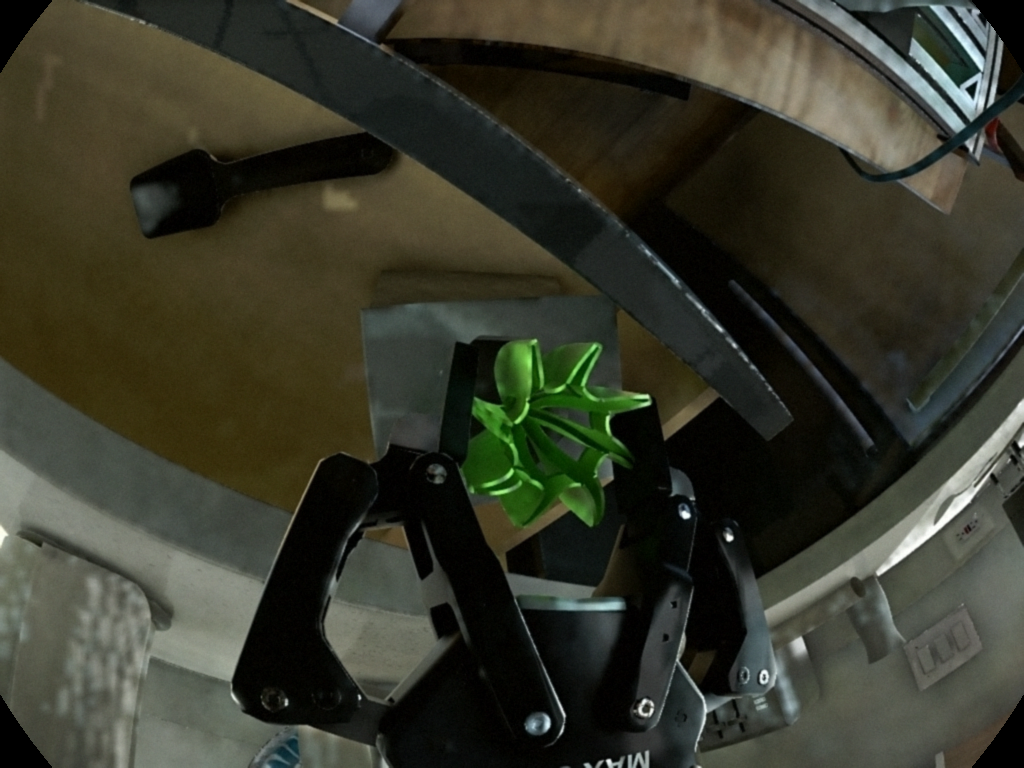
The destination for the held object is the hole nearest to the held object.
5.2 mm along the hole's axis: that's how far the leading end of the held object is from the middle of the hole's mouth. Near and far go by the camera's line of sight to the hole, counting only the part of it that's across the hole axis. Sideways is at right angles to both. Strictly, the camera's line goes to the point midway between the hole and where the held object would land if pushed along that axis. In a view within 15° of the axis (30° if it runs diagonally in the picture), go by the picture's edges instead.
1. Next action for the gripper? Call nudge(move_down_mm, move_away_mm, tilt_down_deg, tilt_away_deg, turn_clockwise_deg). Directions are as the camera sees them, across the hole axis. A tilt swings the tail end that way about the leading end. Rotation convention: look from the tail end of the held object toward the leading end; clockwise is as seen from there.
nudge(-0.6, -2.4, -4, -1, 0)
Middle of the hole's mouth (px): [505, 406]
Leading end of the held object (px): [514, 411]
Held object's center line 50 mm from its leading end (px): [567, 442]
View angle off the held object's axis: 20 degrees
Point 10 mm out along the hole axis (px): [512, 408]
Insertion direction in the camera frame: [-0.31, -0.05, 0.95]
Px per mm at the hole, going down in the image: 2.5
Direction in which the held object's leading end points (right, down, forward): [-0.30, -0.12, 0.95]
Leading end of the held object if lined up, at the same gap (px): [509, 407]
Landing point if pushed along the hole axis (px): [510, 409]
